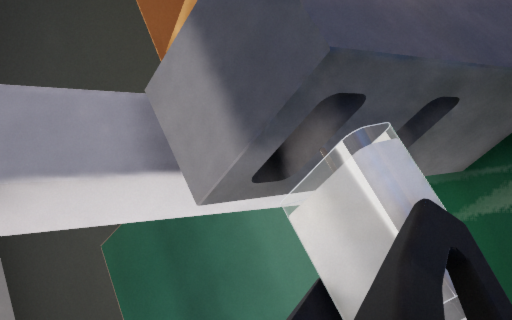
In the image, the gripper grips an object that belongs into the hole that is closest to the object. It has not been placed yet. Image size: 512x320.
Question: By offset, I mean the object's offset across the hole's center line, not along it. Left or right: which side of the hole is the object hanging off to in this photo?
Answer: right
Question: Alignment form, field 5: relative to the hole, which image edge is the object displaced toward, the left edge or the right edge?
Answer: Right edge
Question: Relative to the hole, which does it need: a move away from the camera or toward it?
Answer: away
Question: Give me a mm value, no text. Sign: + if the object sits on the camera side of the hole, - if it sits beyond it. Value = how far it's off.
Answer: 1.2
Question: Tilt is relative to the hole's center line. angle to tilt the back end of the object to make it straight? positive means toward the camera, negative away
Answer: +4°
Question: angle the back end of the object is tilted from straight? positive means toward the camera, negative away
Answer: -4°
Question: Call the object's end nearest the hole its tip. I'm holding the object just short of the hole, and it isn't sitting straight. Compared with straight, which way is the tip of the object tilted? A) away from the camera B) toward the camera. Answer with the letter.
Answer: B
